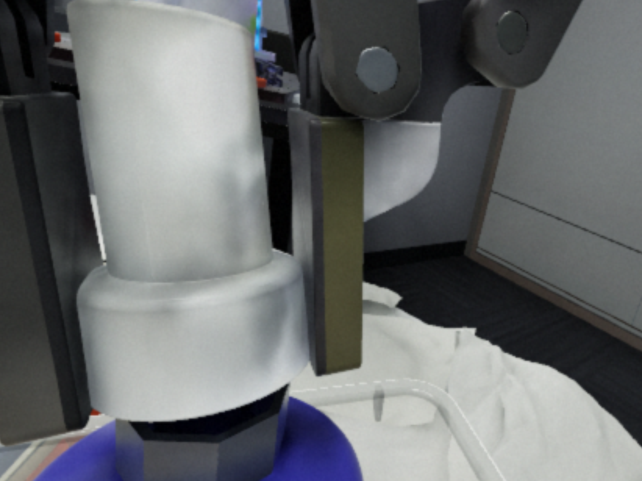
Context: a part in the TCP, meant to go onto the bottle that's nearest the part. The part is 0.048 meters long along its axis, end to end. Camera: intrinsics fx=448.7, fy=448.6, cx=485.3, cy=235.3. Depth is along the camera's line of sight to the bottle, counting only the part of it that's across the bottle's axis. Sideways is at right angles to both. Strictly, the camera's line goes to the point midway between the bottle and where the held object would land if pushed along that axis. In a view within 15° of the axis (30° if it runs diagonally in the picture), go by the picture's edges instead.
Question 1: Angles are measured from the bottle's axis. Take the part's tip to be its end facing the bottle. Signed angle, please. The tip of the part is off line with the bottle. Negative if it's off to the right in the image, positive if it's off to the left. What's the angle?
-6°

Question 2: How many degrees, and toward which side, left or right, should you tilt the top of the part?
6 degrees, right

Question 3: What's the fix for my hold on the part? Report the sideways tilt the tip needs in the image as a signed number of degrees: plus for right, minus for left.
-6°

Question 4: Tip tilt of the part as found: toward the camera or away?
As found, the tip is tilted 10° toward the camera.

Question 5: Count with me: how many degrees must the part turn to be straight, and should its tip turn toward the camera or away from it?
10 degrees, away from the camera.

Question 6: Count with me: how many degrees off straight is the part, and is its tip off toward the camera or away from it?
10 degrees, toward the camera.
